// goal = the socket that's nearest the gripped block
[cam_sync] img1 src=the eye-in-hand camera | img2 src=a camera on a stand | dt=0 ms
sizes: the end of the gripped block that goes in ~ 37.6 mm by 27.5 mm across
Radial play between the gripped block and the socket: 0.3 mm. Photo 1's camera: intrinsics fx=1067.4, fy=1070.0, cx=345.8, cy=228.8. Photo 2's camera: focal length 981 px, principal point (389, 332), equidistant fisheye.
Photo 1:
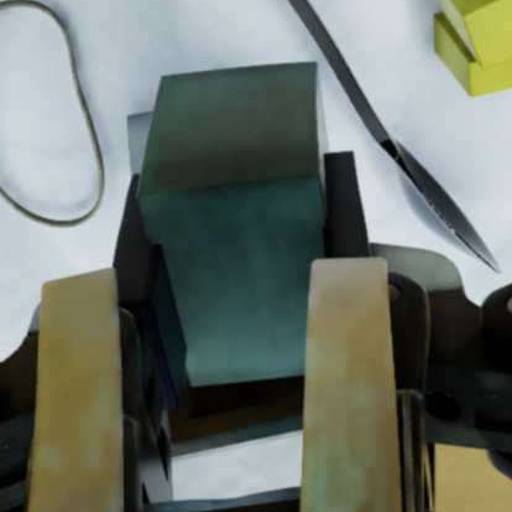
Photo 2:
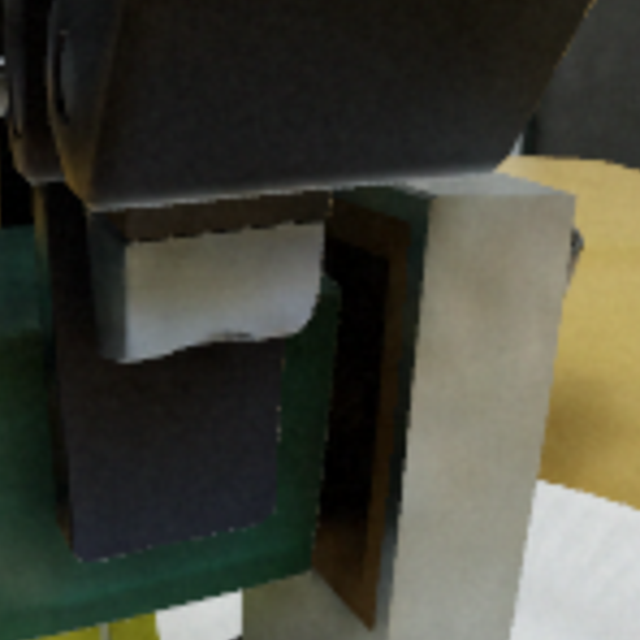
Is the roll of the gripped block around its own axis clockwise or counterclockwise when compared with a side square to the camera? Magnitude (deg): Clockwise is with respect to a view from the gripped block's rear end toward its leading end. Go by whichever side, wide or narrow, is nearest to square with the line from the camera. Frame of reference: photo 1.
9° clockwise
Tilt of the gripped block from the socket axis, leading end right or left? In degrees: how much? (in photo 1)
1° right
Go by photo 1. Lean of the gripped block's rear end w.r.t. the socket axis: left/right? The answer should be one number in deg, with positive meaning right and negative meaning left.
-1
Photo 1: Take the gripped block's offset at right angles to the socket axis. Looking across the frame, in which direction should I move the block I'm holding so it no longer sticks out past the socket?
To the left.
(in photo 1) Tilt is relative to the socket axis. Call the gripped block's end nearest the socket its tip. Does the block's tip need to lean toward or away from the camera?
It needs to lean away from the camera.
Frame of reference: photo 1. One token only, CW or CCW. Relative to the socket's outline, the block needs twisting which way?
CCW
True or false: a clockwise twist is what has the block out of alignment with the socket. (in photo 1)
True
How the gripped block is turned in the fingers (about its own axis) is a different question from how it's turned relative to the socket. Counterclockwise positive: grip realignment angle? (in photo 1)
+2°
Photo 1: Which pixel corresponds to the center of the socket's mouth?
(254, 328)
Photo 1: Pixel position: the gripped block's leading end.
(270, 312)
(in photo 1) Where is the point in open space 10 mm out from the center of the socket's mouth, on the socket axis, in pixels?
(246, 287)
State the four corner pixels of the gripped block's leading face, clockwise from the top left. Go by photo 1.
(205, 257), (342, 243), (347, 375), (188, 391)
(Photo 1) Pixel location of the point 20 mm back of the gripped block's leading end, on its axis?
(253, 222)
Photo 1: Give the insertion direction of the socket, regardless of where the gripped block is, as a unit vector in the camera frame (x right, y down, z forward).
[0.09, 0.78, 0.62]
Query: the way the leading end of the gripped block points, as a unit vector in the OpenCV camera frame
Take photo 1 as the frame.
[0.11, 0.81, 0.58]
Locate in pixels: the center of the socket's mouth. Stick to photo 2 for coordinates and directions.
(317, 390)
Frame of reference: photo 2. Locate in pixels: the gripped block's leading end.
(281, 382)
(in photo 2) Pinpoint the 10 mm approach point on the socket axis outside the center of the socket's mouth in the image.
(238, 399)
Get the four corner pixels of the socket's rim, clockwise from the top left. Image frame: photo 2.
(277, 207), (391, 262), (363, 588), (264, 483)
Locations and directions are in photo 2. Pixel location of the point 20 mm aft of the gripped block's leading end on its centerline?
(119, 409)
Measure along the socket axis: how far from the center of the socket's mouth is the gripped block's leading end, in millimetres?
3 mm
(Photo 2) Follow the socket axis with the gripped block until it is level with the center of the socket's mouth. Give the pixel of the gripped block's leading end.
(305, 379)
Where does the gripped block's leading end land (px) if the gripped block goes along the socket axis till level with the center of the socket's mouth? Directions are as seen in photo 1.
(272, 324)
